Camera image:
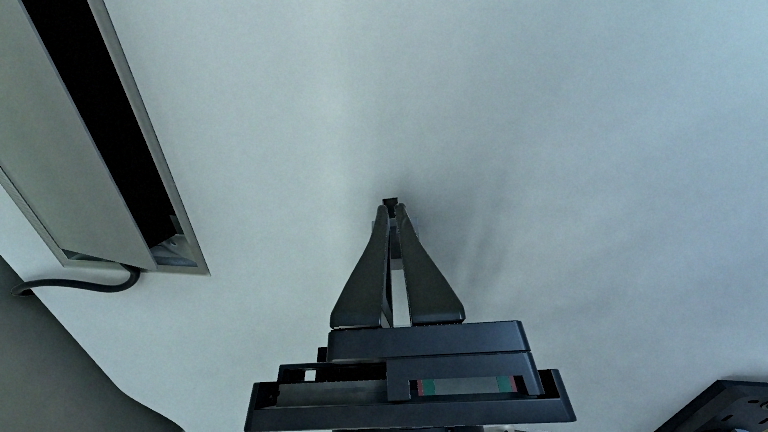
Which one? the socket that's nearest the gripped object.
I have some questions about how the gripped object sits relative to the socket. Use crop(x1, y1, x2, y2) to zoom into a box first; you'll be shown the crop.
crop(360, 160, 460, 260)
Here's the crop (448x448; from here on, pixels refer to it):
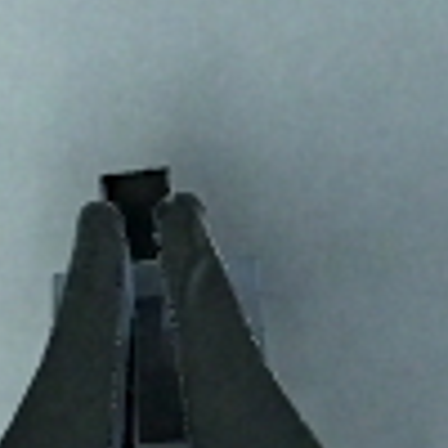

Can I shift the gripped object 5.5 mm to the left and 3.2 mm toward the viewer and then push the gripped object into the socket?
Not yet. Twist the gripped object 2° clockwise, as seen from its rear end. Then make that move, and guide it straight in.

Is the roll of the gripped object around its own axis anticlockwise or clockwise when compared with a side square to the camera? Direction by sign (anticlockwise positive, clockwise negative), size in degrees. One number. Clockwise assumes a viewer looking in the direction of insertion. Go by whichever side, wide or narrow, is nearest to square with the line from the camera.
-4
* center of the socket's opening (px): (123,318)
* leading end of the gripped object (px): (152,272)
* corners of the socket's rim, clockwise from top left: (85,302), (160,295), (163,334), (86,341)
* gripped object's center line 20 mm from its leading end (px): (136,189)
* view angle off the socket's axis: 31°
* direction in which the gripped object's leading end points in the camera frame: [0.13, 0.56, 0.82]
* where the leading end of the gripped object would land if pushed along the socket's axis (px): (155,292)
